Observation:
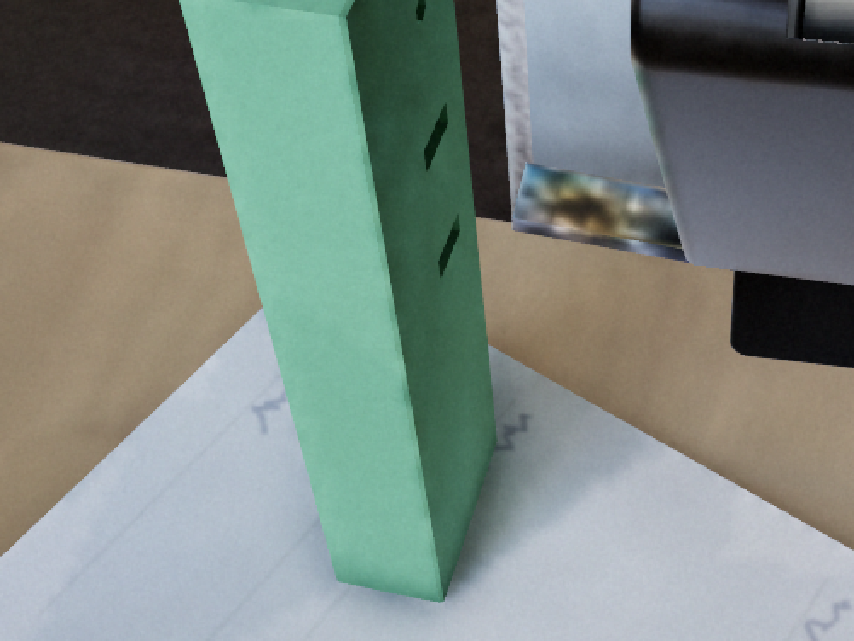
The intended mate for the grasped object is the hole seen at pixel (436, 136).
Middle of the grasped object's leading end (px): (518, 196)
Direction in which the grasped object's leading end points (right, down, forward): [-0.98, -0.18, 0.03]
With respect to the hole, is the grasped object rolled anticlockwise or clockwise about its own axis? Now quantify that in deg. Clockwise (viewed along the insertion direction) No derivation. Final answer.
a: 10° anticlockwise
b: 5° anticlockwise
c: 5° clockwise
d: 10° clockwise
a
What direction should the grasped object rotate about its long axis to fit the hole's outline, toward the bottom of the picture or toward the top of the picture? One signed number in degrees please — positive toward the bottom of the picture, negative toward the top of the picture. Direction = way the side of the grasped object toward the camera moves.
-10
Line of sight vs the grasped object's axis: 84°
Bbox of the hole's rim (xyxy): [424, 101, 448, 173]
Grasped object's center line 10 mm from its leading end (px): (597, 211)
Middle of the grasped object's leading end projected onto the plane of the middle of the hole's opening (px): (415, 179)
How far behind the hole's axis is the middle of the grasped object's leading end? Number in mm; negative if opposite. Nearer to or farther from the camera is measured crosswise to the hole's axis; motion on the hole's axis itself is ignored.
-6.3
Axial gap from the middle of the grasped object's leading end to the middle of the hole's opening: 13.3 mm
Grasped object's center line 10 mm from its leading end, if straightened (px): (597, 209)
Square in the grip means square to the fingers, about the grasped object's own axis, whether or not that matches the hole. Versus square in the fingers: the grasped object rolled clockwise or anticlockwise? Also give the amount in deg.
9° anticlockwise
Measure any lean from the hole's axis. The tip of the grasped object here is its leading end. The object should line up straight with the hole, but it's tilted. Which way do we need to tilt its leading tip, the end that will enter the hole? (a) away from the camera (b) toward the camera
a
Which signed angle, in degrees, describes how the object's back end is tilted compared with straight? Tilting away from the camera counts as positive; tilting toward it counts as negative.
+6°
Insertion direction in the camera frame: [-0.97, -0.17, 0.15]
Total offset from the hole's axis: 8.5 mm
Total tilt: 6°
